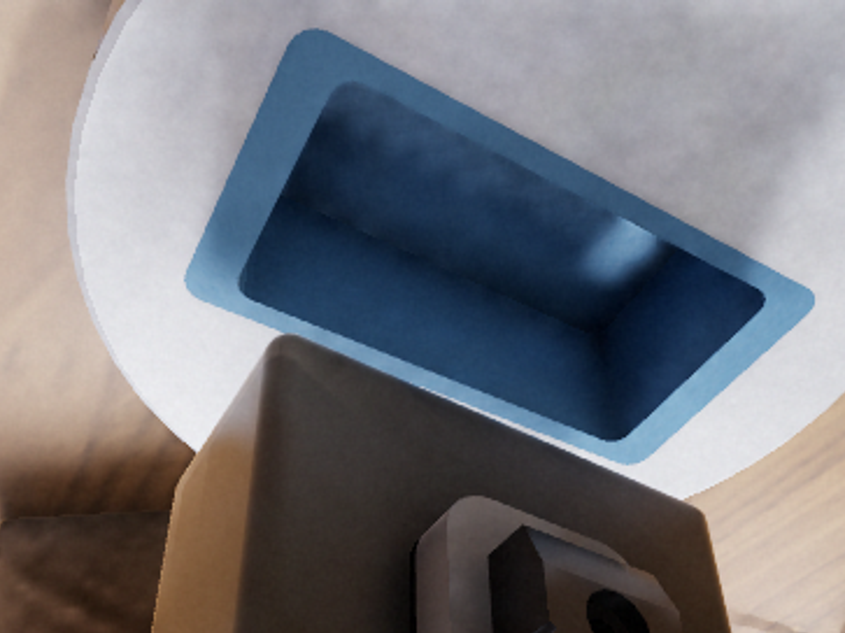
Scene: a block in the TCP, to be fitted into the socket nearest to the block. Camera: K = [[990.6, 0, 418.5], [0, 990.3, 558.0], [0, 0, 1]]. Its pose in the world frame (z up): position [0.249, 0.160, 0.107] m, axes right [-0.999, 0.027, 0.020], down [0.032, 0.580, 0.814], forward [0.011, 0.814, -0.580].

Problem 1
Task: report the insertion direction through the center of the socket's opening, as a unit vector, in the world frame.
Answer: [0.00, 0.00, -1.00]
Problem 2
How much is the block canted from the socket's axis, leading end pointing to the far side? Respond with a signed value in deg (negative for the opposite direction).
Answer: -0.4
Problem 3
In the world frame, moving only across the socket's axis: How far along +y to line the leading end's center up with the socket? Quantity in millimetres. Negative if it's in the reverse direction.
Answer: -11.5
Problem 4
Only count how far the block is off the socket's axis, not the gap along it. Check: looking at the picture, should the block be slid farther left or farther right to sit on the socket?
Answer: Farther right
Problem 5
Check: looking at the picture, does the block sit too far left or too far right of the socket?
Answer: Too far left
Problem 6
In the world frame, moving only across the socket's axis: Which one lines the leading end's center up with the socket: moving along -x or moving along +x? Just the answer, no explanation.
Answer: -x
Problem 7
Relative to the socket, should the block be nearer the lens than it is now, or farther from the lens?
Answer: Nearer
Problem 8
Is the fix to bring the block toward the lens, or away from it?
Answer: Toward the lens, 10.9 mm.
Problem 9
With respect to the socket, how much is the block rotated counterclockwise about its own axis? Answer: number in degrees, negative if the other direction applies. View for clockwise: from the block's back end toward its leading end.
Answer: -2.3
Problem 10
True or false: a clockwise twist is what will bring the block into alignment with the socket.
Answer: False
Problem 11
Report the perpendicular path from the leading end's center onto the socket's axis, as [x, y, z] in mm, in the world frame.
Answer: [-7.8, -11.5, 0.0]
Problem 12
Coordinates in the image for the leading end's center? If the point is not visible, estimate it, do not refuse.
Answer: (447, 492)
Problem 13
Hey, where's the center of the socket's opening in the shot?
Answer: (505, 294)
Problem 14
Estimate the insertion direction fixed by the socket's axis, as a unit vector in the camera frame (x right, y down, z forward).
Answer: [-0.02, -0.81, 0.58]
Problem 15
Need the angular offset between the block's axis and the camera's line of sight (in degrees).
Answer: 51.2
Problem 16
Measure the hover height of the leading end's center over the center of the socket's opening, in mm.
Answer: 21.0
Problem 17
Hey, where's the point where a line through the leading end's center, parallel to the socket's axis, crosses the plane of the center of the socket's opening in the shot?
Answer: (441, 367)
